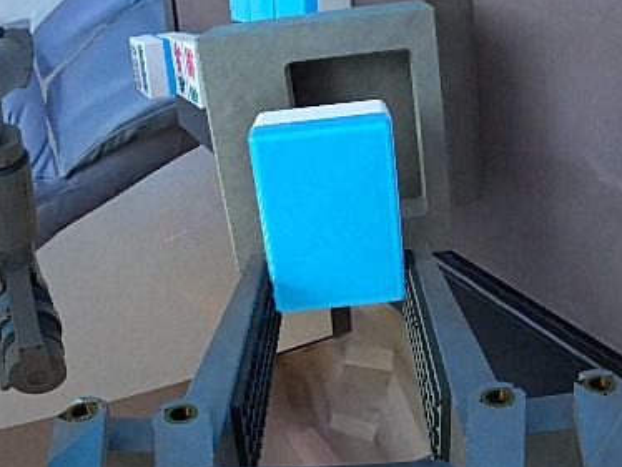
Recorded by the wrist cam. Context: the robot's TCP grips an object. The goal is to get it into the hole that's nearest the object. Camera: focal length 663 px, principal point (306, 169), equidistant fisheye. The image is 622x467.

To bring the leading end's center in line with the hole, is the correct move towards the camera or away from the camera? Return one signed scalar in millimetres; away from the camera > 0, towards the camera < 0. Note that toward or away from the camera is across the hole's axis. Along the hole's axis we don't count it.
-12.2

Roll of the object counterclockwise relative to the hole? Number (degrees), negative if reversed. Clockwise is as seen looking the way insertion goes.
-1

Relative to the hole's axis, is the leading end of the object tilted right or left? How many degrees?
1° left

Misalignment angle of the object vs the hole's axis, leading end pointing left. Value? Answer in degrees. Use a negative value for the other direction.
+1

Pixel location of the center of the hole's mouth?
(358, 141)

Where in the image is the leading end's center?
(330, 191)

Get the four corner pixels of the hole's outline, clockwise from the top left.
(283, 63), (412, 47), (427, 215), (307, 228)

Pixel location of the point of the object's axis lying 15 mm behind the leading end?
(330, 209)

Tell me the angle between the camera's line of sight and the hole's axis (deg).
16

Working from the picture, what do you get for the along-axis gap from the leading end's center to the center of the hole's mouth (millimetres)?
10.3

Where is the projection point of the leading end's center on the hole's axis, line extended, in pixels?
(359, 151)

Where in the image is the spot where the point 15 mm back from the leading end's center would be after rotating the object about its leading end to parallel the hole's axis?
(329, 211)

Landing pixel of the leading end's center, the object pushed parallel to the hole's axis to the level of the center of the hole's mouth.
(331, 179)
